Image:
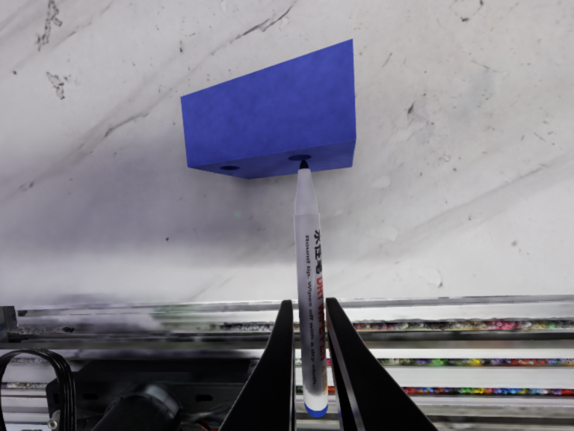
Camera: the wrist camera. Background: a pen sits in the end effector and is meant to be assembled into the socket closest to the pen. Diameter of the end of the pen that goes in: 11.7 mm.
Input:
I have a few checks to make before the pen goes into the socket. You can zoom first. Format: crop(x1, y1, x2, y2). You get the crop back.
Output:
crop(240, 120, 360, 240)
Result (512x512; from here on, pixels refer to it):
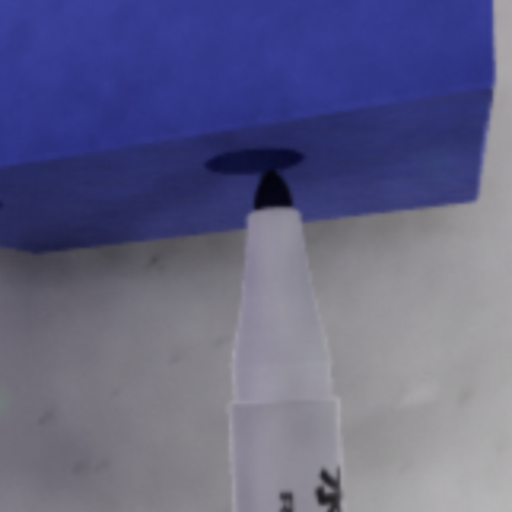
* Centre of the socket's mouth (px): [254, 162]
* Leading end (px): [271, 169]
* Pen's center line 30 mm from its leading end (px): [284, 425]
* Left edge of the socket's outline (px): [204, 166]
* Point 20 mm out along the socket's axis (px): [263, 318]
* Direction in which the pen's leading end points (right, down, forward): [-0.06, -1.00, -0.04]
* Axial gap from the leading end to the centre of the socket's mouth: 3.2 mm
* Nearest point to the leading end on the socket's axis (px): [255, 187]
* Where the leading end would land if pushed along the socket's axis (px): [269, 141]
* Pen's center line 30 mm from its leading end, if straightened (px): [285, 424]

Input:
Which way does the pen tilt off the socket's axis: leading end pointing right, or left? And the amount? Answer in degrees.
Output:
0 deg

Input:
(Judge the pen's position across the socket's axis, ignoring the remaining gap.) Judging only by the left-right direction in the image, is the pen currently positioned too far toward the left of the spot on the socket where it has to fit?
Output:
No

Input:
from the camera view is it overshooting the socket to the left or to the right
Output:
to the right

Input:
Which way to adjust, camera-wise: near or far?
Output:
Far.

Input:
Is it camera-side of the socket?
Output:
Yes.
